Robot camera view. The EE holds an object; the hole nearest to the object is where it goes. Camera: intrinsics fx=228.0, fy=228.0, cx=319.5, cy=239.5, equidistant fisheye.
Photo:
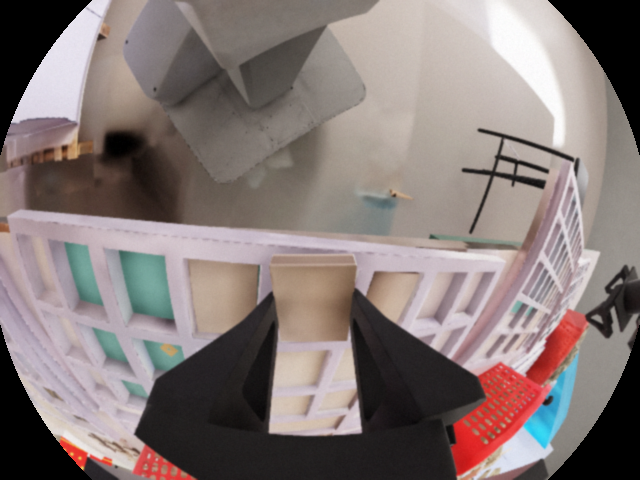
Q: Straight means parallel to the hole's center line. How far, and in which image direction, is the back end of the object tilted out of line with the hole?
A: 13° to the left
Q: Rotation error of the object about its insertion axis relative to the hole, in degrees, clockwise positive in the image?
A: -12
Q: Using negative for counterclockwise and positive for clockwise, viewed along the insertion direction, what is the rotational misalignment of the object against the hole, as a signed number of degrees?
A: -12°
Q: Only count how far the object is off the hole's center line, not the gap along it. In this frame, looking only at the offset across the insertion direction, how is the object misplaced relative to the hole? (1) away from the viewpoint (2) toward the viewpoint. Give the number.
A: 2
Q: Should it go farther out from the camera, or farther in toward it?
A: Farther out from the camera, 16.0 mm.
